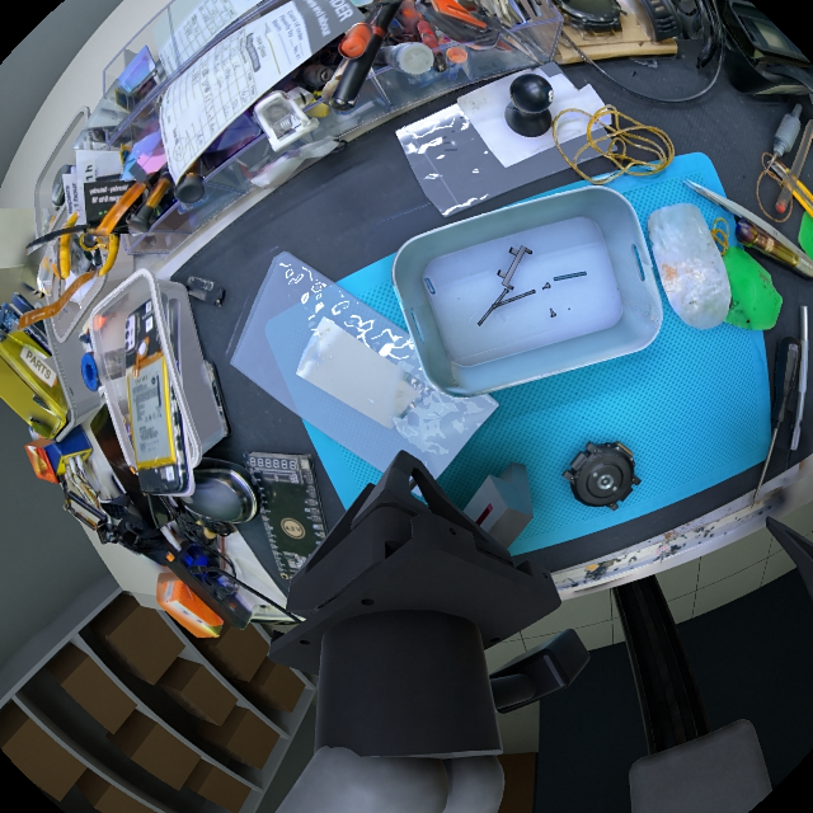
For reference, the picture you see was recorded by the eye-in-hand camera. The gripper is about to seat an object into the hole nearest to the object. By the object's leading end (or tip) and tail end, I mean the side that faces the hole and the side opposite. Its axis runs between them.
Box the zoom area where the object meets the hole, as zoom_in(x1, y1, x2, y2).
zoom_in(370, 460, 500, 590)
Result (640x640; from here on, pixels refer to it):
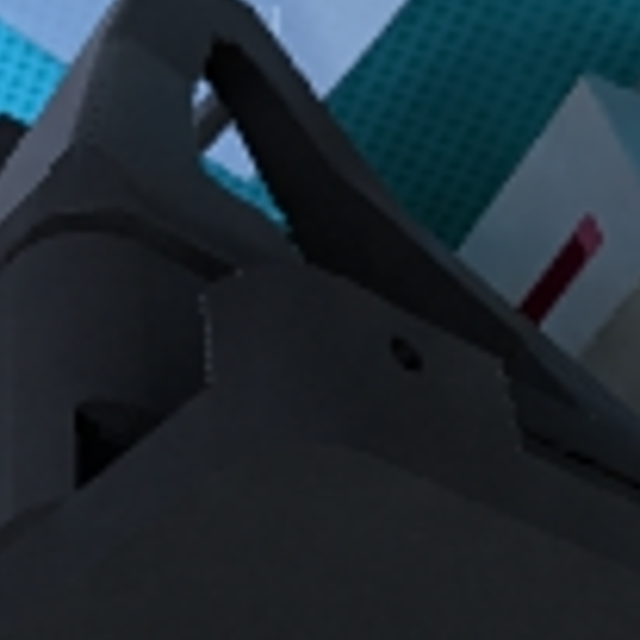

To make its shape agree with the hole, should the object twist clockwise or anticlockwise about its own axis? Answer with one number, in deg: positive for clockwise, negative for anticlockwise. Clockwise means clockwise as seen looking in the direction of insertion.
-1

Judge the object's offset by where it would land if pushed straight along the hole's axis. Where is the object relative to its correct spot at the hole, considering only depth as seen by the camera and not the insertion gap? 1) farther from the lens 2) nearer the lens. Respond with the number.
1

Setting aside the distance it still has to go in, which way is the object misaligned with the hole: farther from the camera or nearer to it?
Farther

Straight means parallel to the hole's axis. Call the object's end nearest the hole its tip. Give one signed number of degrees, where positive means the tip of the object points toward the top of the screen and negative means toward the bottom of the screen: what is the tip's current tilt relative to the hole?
-10

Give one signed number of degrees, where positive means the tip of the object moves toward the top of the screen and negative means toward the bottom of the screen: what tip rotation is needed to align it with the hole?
10

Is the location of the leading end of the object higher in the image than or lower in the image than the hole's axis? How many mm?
Higher, 6 mm

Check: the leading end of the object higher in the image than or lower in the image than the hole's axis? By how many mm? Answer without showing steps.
Higher, 6 mm

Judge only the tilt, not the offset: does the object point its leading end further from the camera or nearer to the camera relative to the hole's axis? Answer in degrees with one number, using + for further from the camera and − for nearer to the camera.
0
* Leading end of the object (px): [236, 171]
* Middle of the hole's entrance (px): [514, 334]
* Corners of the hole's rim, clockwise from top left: [576, 232], [588, 258], [453, 430], [444, 403]
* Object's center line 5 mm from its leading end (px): [201, 149]
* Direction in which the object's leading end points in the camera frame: [0.79, 0.57, 0.20]
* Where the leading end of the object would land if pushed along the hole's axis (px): [473, 261]
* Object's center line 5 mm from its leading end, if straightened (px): [197, 156]
